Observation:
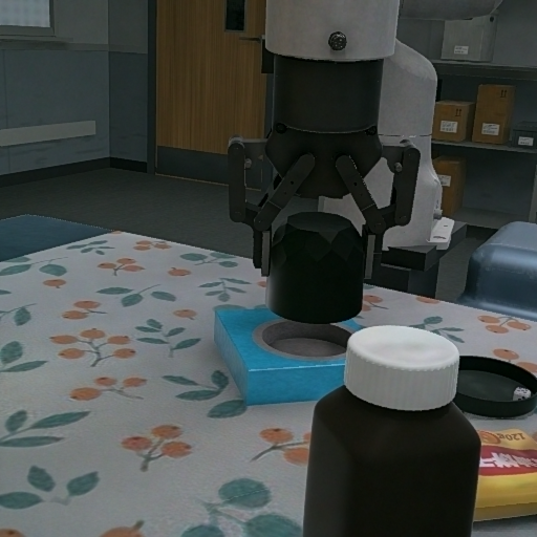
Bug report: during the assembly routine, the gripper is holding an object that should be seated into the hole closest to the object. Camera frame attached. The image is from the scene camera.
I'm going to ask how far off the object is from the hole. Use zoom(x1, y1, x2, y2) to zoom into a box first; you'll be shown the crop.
zoom(240, 170, 450, 380)
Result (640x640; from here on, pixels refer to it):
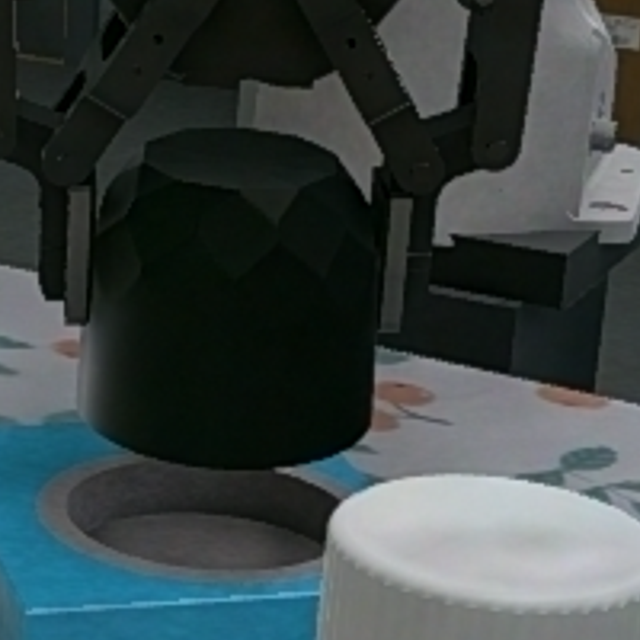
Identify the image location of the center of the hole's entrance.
(209, 511)
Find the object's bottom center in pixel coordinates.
(223, 404)
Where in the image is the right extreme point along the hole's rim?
(354, 523)
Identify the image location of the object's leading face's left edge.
(75, 394)
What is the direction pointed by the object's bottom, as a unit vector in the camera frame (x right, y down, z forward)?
[-0.04, 0.93, 0.37]
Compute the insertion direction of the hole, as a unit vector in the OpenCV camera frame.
[-0.05, 0.95, 0.29]
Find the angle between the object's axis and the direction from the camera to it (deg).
66
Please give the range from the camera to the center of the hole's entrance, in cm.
61.8 cm
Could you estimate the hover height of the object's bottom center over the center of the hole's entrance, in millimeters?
35.4
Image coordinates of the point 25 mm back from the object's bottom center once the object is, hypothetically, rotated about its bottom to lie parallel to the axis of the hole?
(230, 312)
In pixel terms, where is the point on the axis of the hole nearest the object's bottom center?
(218, 386)
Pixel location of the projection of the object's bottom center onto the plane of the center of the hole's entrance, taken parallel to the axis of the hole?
(214, 532)
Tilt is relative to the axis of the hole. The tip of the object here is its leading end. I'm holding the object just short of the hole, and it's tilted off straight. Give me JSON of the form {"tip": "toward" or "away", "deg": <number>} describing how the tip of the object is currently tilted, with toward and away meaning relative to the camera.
{"tip": "away", "deg": 5}
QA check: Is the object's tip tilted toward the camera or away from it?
The tip is tilted 5° away from the camera.
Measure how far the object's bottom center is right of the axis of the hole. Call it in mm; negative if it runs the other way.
1.7
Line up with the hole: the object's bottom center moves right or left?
left
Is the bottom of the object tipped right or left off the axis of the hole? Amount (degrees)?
0°
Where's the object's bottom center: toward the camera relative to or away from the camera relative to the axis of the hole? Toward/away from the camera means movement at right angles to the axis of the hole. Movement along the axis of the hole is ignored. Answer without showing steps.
toward
